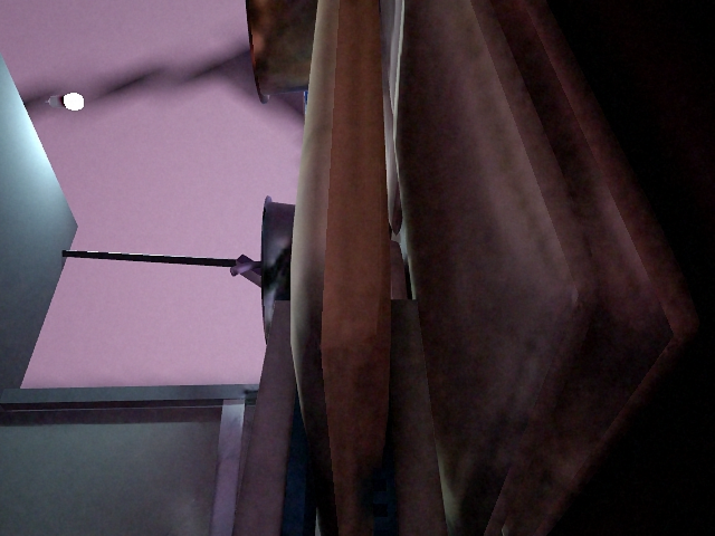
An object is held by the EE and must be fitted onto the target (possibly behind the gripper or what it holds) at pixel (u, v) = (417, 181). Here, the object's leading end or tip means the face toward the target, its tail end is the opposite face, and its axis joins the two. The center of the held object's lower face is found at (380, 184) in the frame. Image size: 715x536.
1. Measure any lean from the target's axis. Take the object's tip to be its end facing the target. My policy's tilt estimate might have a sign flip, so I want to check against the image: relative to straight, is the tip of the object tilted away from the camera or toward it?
The tip is tilted toward the camera.

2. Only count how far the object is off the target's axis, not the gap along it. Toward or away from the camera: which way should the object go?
Away from the camera

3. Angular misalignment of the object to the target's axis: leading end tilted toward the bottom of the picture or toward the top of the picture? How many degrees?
0°

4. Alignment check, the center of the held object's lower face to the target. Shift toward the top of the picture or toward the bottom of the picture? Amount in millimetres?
Up, 1 mm

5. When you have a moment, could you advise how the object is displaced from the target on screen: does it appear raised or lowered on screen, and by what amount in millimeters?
Lowered, 1 mm
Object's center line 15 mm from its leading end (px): (324, 185)
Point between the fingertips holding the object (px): (346, 340)
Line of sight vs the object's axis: 89°
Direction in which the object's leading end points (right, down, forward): [1.00, -0.01, -0.01]
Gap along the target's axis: 11 mm
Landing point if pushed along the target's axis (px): (419, 184)
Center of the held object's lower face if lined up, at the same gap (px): (379, 181)
